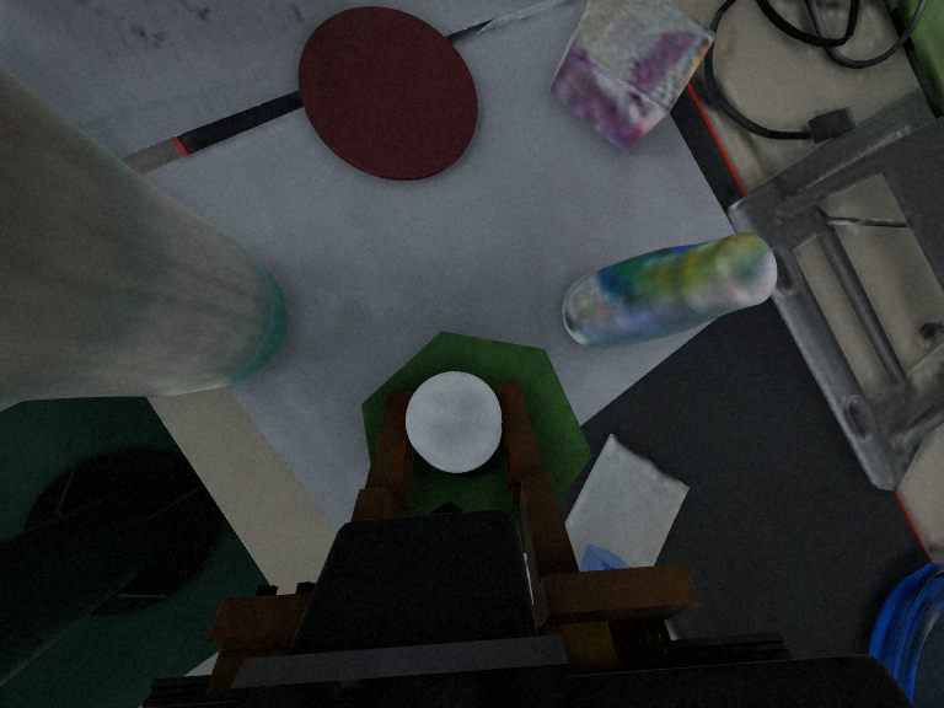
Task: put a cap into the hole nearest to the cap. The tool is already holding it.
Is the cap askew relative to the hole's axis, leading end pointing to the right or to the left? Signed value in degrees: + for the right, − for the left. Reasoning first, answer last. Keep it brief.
Leading end at [457, 426]
10 mm back along its center line: [454, 419]
If it were straight, that would be at [454, 417]
The difference has a component of 0.6 px to the right
At about 3.14 px/mm, that's 0.6 / 3.14 = 0.2 mm
Its tail end leans asin(0.2 / 10) = 1° that way, so its leading end points to the left
Answer: -1
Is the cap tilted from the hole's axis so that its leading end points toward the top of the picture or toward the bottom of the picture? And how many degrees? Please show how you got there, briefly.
Leading end at [457, 426]
10 mm back along its center line: [454, 419]
If it were straight, that would be at [454, 417]
The difference has a component of 2.1 px toward the bottom of the picture
At about 3.1 px/mm, that's 2.1 / 3.1 = 0.7 mm
Its tail end leans asin(0.7 / 10) = 4° that way, so its leading end points toward the top of the picture
Answer: Up, 4°
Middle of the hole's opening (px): [470, 428]
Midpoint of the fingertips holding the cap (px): [455, 398]
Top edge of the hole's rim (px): [470, 384]
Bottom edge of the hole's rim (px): [470, 477]
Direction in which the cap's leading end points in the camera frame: [0.05, 0.39, 0.92]
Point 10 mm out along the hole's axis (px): [468, 420]
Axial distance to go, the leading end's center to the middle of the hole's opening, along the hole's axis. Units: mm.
Hard to tell when looking along the axis: about 0 to 10 mm. A look from the side would help.
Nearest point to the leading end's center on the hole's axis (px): [468, 422]
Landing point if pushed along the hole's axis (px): [459, 431]
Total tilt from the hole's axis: 4°
